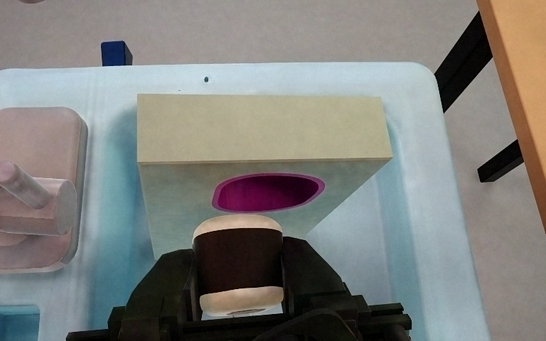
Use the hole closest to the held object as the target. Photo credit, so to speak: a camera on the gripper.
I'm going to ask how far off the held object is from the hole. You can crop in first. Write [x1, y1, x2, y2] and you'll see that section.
[90, 11, 420, 341]
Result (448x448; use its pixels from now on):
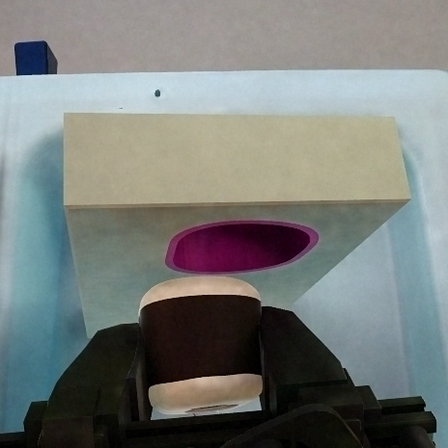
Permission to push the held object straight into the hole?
Not yet. Move the held object 13.3 mm to the right and 5.8 mm nearer to the camera. Then push it straight in.
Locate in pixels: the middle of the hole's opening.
(238, 249)
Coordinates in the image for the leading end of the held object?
(195, 287)
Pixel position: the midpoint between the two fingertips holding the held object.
(203, 353)
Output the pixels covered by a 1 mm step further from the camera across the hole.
1.1
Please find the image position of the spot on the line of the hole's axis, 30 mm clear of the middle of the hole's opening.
(249, 356)
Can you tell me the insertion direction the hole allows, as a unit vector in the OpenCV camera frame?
[-0.10, -0.93, 0.34]
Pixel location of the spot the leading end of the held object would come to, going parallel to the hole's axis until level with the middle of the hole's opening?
(193, 259)
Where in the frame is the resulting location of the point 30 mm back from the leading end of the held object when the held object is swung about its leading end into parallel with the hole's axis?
(202, 395)
